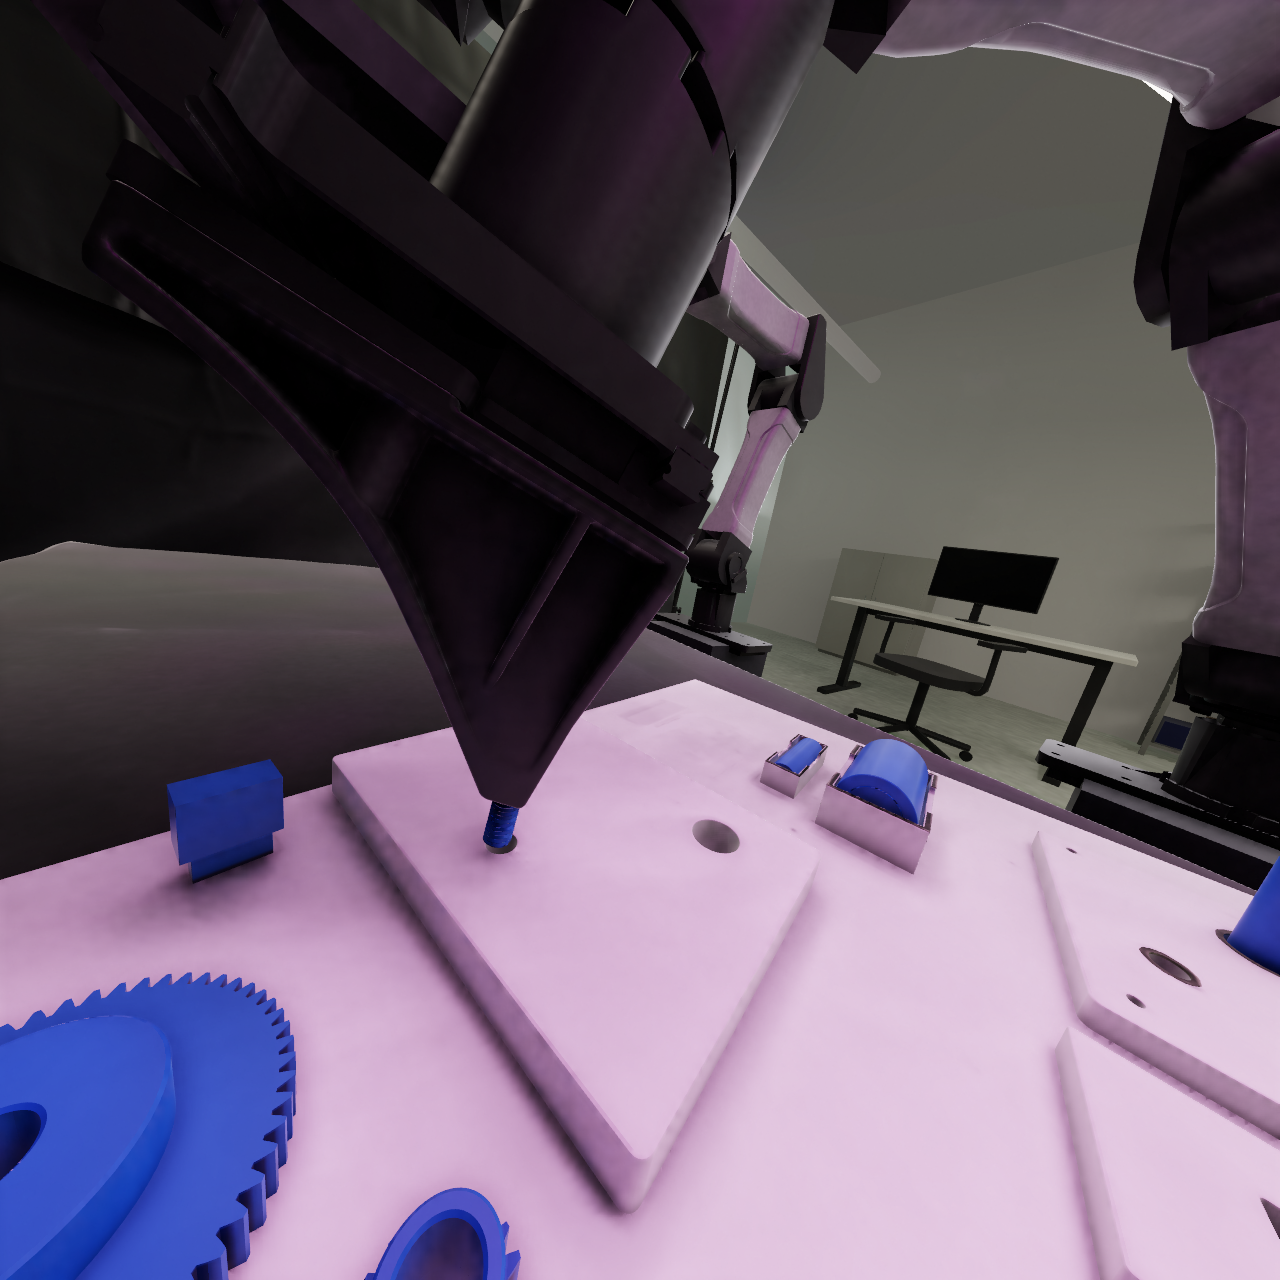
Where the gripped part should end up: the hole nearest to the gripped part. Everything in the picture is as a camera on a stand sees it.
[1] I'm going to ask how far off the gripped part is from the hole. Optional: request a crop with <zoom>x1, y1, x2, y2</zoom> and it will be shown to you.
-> <zoom>450, 770, 570, 890</zoom>
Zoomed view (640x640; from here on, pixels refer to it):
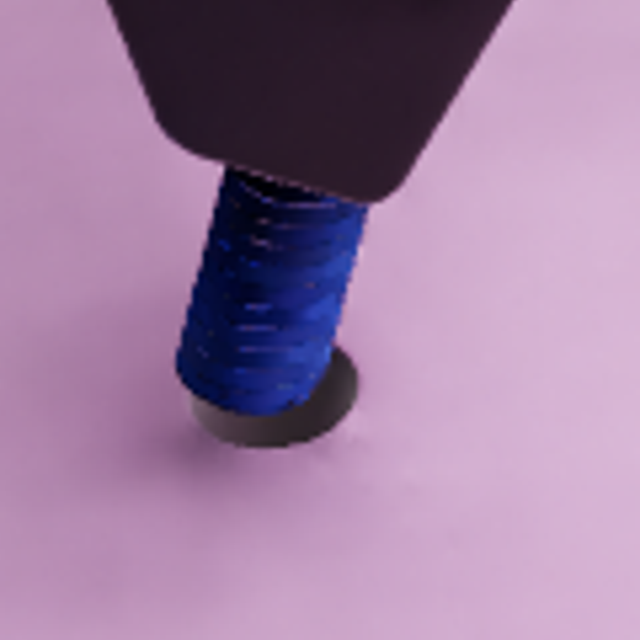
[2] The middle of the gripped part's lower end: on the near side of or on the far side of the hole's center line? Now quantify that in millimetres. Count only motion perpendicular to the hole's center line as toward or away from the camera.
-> 3 mm to the near side
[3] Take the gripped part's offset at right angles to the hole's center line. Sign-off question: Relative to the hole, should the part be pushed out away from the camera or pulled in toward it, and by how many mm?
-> Out away from the camera, 3 mm
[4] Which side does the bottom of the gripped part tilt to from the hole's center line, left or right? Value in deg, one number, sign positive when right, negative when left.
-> -7.7
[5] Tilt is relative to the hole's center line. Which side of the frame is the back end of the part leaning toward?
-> Right
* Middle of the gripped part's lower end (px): (249, 369)
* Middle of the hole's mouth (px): (275, 385)
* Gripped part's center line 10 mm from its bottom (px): (291, 214)
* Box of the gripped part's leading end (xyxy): [172, 317, 324, 423]
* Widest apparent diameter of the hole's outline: 166 px
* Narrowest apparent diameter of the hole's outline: 112 px
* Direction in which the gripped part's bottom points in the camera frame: [-0.30, 0.94, 0.18]
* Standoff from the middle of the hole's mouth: 3 mm
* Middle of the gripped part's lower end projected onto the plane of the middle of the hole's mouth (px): (243, 421)
